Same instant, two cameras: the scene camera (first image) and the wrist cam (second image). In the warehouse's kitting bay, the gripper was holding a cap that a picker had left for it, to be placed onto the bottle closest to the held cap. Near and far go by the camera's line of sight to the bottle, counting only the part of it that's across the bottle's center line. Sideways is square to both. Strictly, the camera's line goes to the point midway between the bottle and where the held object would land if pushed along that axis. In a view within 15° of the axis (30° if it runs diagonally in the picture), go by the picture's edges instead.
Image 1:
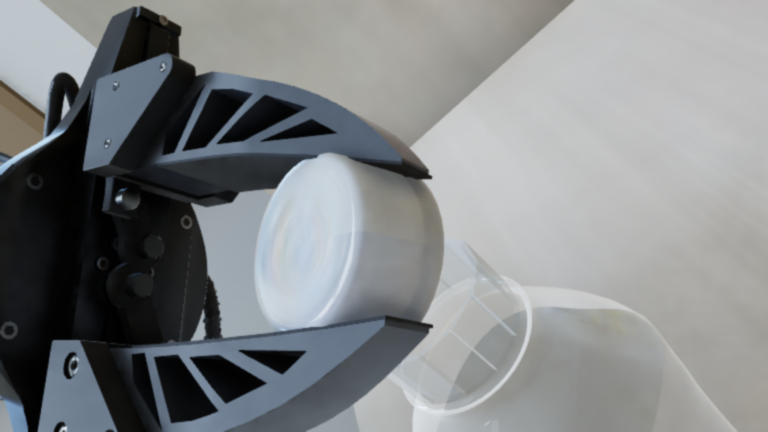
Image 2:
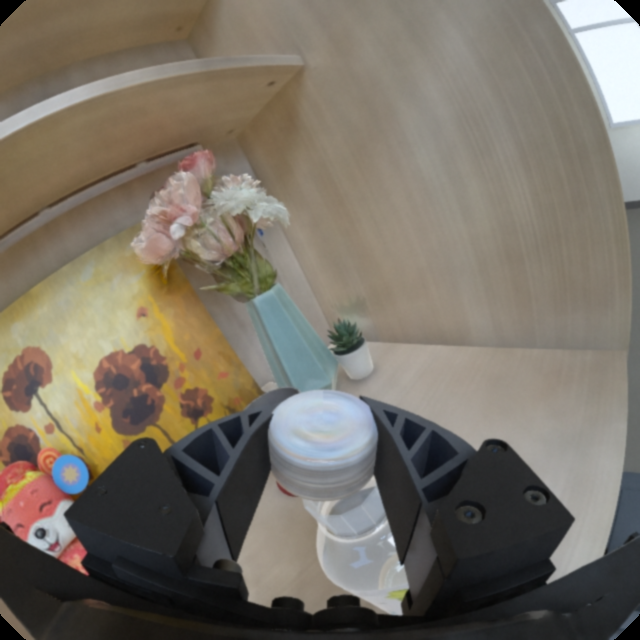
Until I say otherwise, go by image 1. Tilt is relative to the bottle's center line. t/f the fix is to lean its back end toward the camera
false

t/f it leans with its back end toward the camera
true

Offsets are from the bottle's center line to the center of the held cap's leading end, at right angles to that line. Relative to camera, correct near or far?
Far

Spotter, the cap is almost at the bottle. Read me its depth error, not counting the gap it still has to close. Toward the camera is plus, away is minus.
+1.4 mm
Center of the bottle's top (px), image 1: [413, 299]
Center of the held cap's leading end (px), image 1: [379, 260]
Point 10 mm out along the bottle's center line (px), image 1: [385, 274]
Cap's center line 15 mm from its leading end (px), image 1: [324, 248]
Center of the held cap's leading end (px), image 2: [323, 458]
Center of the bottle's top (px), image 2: [339, 482]
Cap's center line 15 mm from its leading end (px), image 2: [323, 432]
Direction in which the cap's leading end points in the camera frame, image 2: [0.00, 0.92, 0.39]
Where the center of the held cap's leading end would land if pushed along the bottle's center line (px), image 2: [337, 479]
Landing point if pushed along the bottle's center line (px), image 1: [420, 296]
